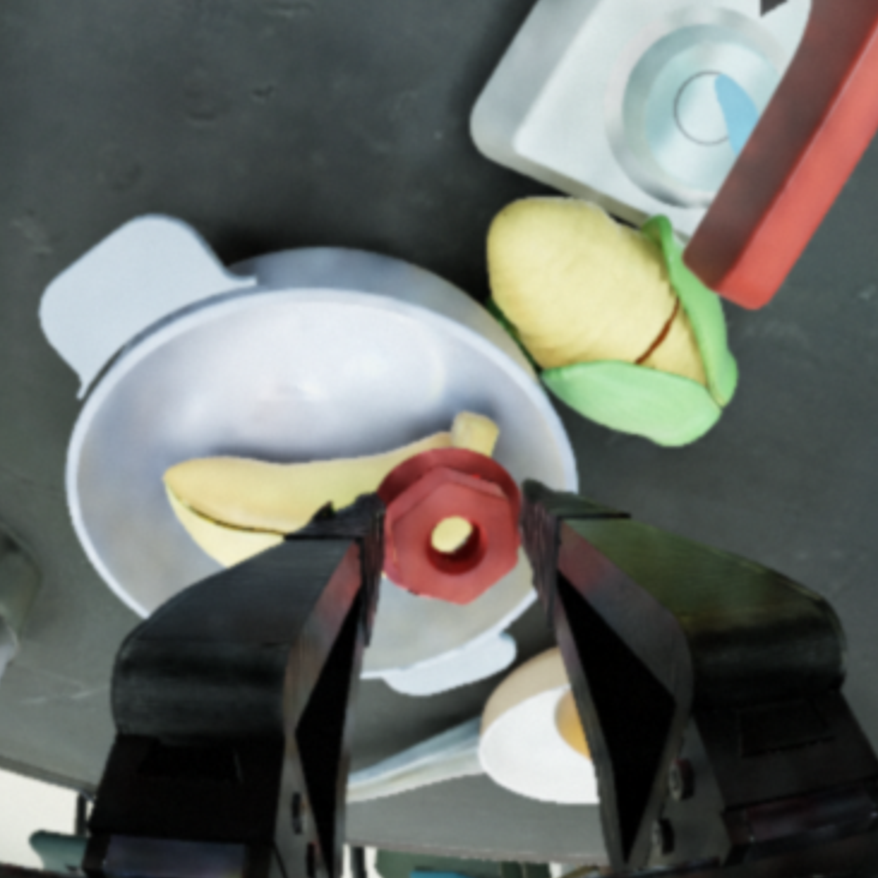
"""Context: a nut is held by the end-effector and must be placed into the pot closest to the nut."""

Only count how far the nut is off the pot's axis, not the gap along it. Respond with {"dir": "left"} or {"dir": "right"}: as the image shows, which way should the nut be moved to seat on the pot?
{"dir": "left"}

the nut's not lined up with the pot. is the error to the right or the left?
to the right

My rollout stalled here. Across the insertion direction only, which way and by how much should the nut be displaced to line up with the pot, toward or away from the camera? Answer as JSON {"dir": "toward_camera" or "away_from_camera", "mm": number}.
{"dir": "away_from_camera", "mm": 7.7}

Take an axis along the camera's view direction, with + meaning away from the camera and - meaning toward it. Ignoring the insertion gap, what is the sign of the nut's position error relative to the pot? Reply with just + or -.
-

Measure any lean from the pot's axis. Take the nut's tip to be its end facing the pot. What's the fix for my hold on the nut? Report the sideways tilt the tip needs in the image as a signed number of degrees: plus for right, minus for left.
4°

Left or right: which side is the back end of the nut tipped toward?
Right

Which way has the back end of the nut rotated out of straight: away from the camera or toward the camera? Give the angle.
Toward the camera, 23°

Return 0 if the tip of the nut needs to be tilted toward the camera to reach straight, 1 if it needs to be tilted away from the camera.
0
